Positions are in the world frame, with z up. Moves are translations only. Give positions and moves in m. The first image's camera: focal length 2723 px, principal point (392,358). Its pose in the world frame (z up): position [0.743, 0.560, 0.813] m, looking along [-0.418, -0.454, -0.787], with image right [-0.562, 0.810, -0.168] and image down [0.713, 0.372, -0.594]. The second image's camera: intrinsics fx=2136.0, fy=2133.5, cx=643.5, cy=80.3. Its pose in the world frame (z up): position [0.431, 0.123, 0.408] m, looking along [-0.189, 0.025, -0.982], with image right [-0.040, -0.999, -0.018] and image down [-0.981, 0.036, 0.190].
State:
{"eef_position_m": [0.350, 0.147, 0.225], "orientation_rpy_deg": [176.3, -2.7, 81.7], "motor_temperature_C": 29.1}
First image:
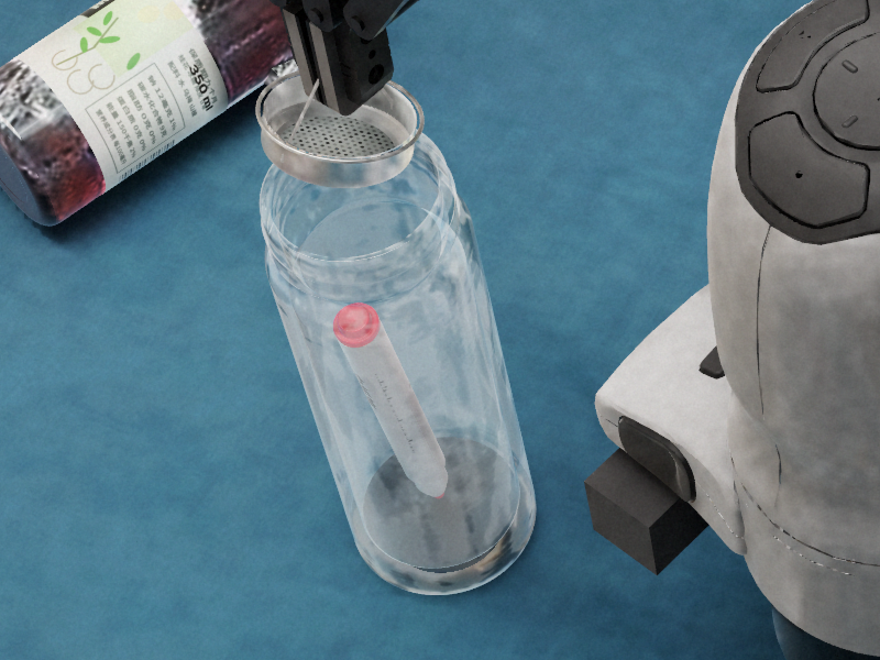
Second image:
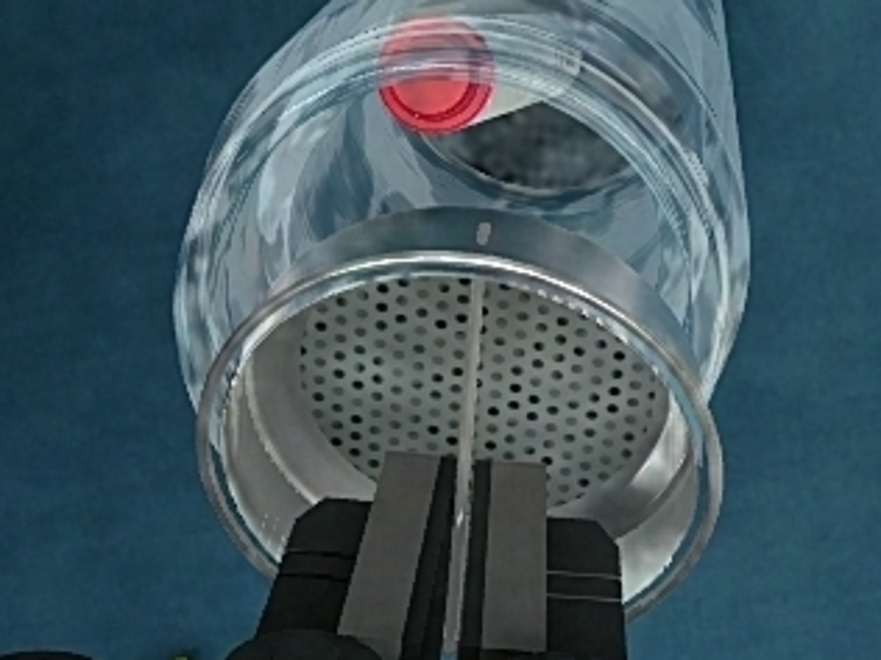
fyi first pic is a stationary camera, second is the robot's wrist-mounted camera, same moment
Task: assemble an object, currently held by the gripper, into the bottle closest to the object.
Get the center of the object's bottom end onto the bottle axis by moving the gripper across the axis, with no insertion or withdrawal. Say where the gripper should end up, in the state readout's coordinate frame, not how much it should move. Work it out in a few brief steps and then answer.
Now at [0.350, 0.147, 0.225]
Move by [0.002, 0.004, 0.000]
x: 0.350 + 0.002 = 0.352
y: 0.147 + 0.004 = 0.151
z: 0.225 + 0.000 = 0.225
=> [0.352, 0.151, 0.225]
